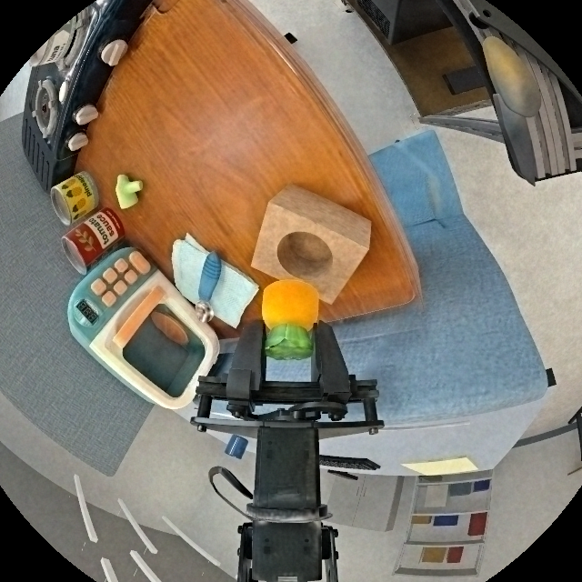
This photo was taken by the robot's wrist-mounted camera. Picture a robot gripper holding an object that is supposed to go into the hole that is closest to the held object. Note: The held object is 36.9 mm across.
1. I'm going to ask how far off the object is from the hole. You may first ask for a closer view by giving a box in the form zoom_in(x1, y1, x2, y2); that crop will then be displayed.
zoom_in(230, 210, 410, 390)
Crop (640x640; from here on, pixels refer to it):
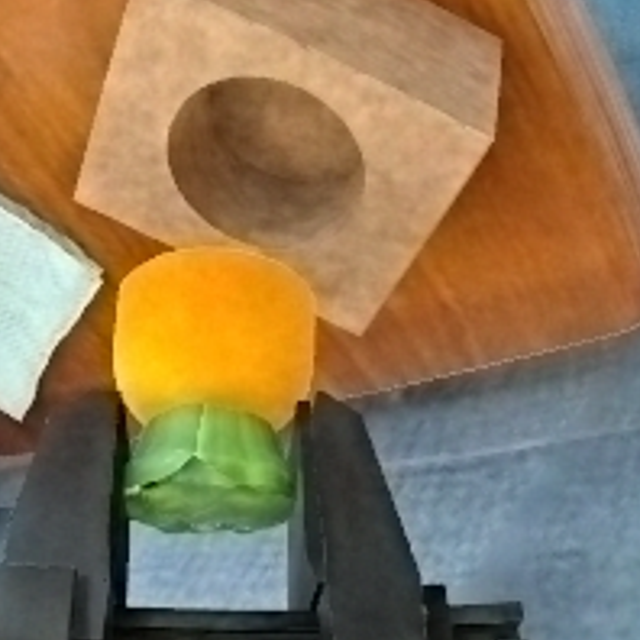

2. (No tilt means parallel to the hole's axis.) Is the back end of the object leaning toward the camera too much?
No

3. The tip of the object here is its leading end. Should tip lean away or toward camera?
away

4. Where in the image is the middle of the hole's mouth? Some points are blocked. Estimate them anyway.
(263, 168)

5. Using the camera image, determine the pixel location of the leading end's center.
(217, 296)

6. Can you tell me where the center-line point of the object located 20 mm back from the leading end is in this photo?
(211, 393)

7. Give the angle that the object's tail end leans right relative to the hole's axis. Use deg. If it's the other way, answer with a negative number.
19.4

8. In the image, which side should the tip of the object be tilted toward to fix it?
Right

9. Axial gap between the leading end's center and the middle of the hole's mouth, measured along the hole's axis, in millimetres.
26 mm

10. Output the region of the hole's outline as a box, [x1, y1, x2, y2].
[166, 75, 365, 249]

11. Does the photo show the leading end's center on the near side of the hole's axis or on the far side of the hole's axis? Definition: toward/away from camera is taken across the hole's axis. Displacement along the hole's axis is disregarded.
far side

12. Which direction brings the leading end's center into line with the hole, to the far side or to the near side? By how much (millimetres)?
12 mm to the near side

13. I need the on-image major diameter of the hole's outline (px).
206

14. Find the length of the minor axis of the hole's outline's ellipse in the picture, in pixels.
164

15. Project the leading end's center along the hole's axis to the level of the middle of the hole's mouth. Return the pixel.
(254, 216)
